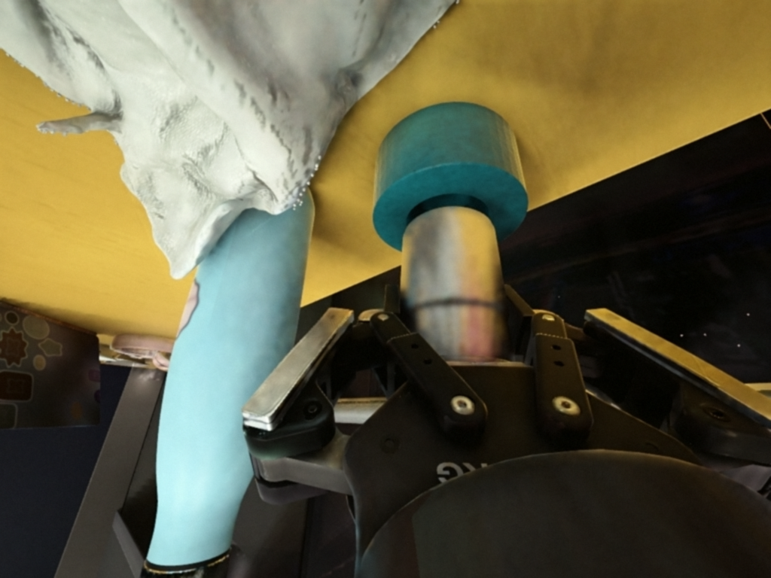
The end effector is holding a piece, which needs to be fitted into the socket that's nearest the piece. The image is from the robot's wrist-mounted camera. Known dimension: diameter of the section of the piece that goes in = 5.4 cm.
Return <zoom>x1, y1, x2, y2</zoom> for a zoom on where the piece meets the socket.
<zoom>220, 70, 550, 400</zoom>
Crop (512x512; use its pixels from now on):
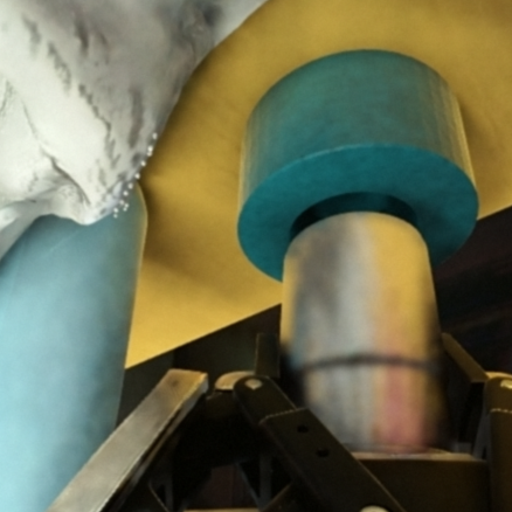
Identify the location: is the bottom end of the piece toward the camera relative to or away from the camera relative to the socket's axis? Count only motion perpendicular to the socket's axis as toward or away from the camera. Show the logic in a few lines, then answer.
Leading end at [353, 253], socket at [352, 236]
Gap along the axis ≈ 18.1 mm
Pushed straight in, it lands at [350, 215]
Its miss has a component of 20.9 px toward the camera
Scale that way ≈ 1.49 px/mm
Offset = 20.9 / 1.49 = 14.0 mm
So: Toward
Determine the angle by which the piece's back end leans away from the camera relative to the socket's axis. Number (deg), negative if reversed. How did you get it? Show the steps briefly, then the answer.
If it were straight, the piece would be seen about 56° from end-on
It's seen about 53° from end-on
Its back end leans 56 - 53 = 3° toward the camera, so its leading end points away from the camera
So: -3
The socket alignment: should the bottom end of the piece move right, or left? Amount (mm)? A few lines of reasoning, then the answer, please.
Leading end at [353, 253], socket at [352, 236]
Gap along the axis ≈ 18.1 mm
Pushed straight in, it lands at [350, 215]
Its miss has a component of 0.5 px left
Scale that way ≈ 2.46 px/mm
Offset = 0.5 / 2.46 = 0.2 mm
So: Right, 0.2 mm
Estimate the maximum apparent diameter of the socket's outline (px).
131 px
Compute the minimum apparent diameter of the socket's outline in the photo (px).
77 px
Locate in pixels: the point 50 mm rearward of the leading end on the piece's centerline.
[359, 372]
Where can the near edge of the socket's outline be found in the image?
[349, 192]
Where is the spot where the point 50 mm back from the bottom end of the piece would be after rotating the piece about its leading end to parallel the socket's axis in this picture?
[361, 375]
